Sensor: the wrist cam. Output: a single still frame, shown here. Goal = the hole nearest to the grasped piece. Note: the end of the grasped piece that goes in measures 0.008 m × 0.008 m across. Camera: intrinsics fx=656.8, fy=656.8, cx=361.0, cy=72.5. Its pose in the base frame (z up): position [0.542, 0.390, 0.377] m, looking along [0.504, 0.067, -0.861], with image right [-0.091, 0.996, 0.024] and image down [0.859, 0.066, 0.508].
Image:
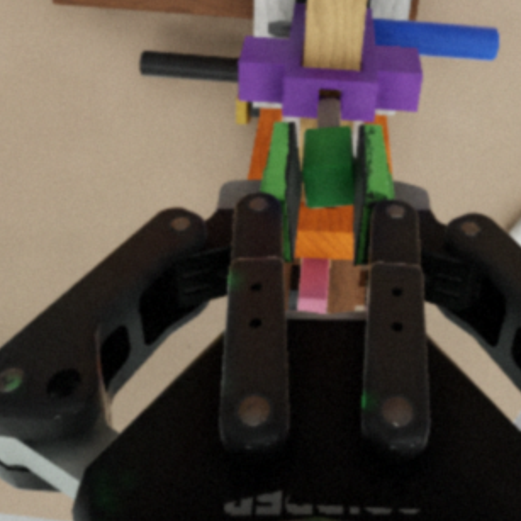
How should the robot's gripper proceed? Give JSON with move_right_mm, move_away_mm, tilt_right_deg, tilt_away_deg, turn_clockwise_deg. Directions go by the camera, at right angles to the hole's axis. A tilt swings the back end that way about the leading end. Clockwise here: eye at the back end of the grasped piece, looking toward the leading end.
{"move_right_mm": 0.0, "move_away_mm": 2.1, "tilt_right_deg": -1, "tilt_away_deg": 3, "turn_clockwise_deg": 9}
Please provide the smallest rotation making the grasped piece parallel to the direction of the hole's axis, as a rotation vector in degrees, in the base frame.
[1, 3, 0]
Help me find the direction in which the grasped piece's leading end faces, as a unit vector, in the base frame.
[0.06, -0.02, -1.00]
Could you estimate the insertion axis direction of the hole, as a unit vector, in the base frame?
[0.00, 0.00, -1.00]
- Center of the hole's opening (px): (329, 100)
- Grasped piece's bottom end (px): (329, 103)
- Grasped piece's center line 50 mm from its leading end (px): (329, 185)
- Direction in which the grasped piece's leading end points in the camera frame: [-0.05, -0.46, 0.89]
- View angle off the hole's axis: 33 degrees
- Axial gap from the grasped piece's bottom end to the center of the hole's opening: 5.5 mm
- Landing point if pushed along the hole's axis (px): (329, 95)
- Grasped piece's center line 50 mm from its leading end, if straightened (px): (326, 192)
